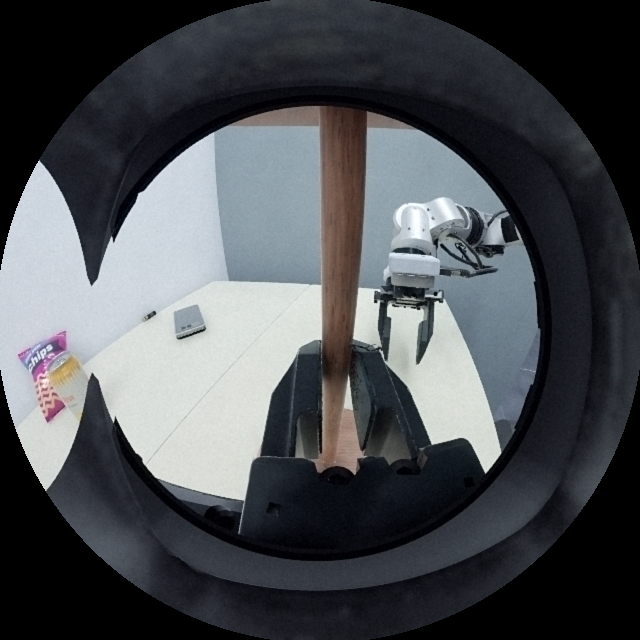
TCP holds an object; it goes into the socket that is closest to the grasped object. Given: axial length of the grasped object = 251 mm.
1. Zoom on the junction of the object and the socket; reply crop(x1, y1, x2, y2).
crop(250, 400, 350, 500)
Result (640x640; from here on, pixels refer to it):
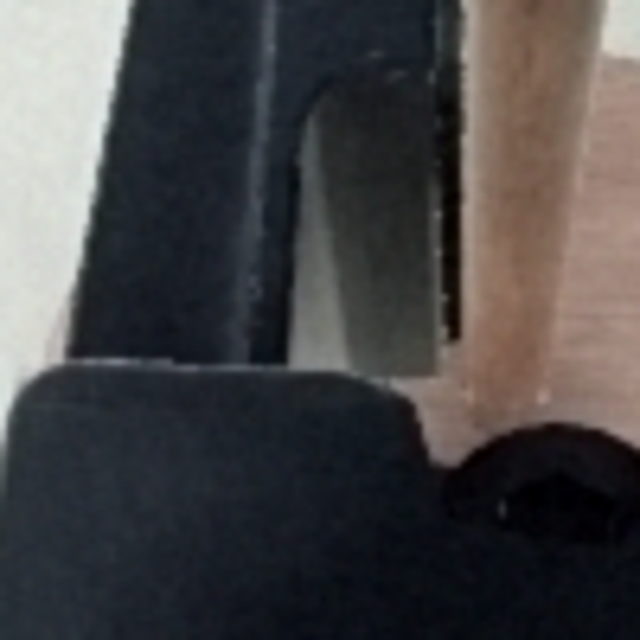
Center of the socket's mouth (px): [505, 395]
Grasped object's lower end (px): [507, 374]
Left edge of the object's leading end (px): [466, 375]
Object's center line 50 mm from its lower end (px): [516, 264]
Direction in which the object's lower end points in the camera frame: [0.01, 0.78, 0.62]
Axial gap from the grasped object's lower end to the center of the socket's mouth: 4 mm
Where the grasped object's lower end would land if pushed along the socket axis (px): [507, 385]

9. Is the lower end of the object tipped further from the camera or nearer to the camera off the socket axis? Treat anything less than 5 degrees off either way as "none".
Further

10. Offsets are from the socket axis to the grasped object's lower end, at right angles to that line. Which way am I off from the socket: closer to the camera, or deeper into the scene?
Deeper into the scene.

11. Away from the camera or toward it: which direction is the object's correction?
Toward the camera.

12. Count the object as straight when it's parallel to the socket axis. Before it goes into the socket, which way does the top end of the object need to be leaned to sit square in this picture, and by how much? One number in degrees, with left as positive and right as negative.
2°
